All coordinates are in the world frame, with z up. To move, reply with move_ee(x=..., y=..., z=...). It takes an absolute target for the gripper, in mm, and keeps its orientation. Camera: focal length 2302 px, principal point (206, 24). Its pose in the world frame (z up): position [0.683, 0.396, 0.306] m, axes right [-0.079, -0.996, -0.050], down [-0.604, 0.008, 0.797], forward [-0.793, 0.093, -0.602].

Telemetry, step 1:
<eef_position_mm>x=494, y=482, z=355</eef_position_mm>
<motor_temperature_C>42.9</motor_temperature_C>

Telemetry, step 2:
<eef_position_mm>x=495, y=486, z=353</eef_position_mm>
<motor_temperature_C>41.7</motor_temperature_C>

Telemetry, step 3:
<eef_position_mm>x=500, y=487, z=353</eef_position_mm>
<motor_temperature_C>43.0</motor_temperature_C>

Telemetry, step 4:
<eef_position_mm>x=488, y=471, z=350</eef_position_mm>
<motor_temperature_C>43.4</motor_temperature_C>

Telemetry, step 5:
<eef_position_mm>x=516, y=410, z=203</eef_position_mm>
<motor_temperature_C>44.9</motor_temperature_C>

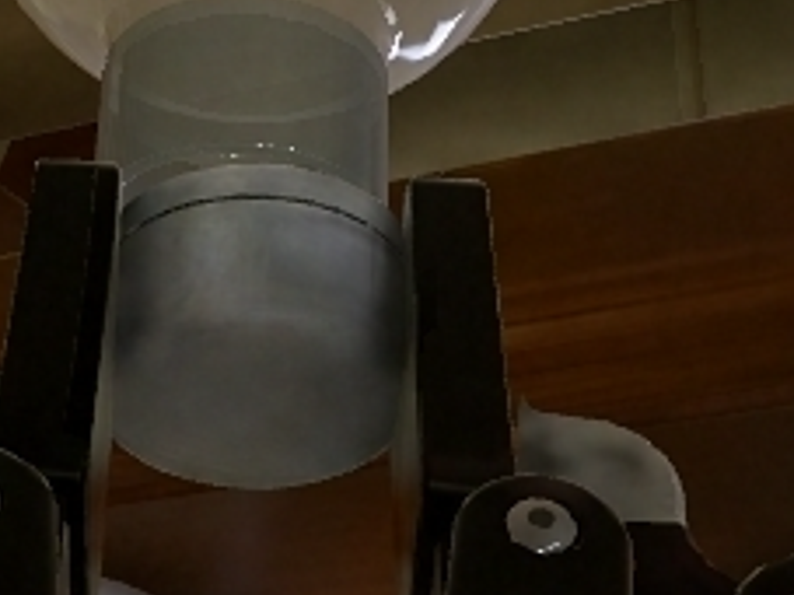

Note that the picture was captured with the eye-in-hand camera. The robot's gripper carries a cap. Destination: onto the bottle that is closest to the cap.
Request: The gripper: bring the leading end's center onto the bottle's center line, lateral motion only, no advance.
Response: move_ee(x=513, y=412, z=203)

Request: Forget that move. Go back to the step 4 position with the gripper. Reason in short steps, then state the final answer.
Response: Now at x=516, y=410, z=203
Move by x=-28, y=61, z=147
x: 516 - 28 = 488
y: 410 + 61 = 471
z: 203 + 147 = 350
=> move_ee(x=488, y=471, z=350)

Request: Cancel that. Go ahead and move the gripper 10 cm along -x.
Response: move_ee(x=416, y=410, z=203)
